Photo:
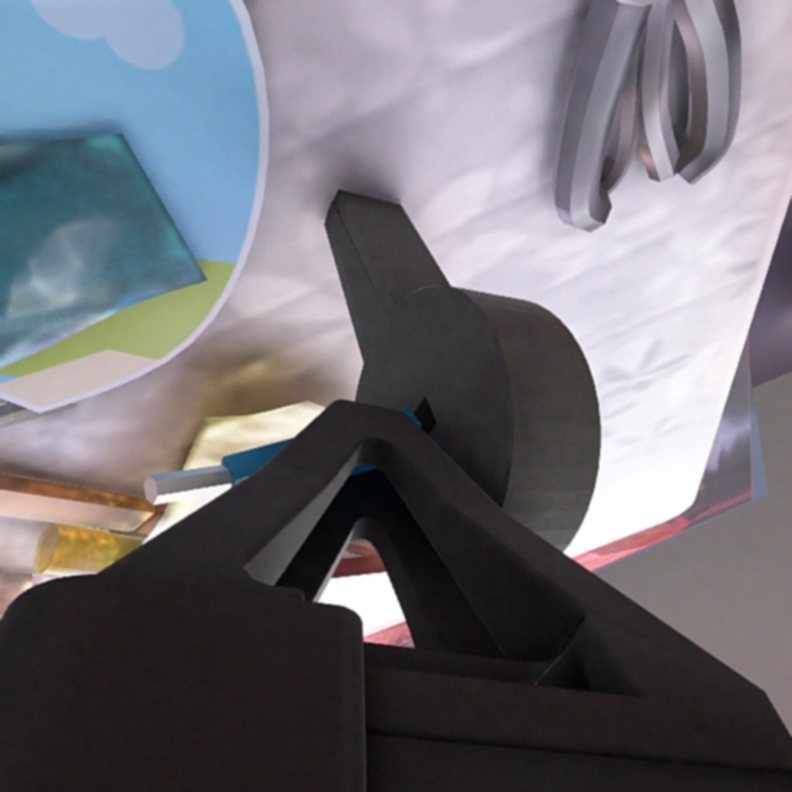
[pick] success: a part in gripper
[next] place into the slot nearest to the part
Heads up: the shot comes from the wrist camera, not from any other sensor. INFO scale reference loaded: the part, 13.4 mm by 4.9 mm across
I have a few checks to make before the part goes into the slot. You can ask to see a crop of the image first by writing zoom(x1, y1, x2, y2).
zoom(160, 230, 520, 590)
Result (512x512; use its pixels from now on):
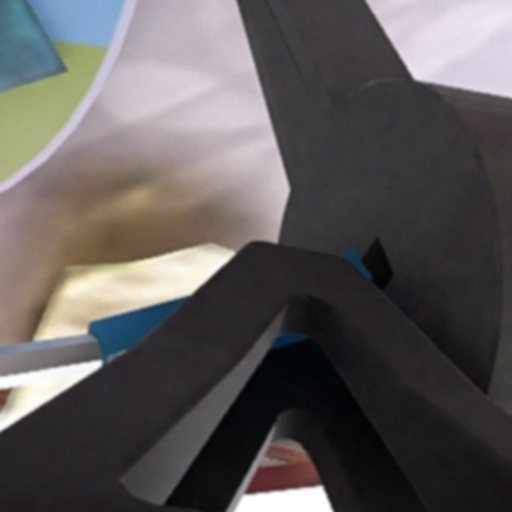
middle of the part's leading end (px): (348, 293)
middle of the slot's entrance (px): (361, 289)
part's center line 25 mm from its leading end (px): (202, 327)
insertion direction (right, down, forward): [0.87, 0.07, 0.49]
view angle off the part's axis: 48.2°
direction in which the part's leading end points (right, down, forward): [0.74, -0.13, 0.67]
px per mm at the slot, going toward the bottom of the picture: 6.8
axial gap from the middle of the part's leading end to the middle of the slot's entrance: 3.3 mm
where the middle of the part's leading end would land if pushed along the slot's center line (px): (368, 293)
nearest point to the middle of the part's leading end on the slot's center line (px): (342, 288)
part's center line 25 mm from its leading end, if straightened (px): (181, 285)
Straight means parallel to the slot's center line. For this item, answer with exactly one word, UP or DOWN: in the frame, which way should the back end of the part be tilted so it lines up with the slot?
UP
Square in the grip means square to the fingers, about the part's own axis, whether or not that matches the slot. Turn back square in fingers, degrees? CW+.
-13.2°
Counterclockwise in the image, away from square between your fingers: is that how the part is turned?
No
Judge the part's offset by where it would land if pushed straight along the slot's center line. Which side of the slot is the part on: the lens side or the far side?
the lens side
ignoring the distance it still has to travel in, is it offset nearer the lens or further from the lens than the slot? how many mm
nearer the lens, 1.9 mm
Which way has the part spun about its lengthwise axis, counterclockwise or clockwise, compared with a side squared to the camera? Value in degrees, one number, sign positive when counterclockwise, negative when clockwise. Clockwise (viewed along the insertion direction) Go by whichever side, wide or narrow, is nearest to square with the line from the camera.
+31.0
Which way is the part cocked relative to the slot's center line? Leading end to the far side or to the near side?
far side
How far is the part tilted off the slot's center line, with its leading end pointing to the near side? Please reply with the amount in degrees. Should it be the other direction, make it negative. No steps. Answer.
-12.8
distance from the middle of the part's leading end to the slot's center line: 2.0 mm
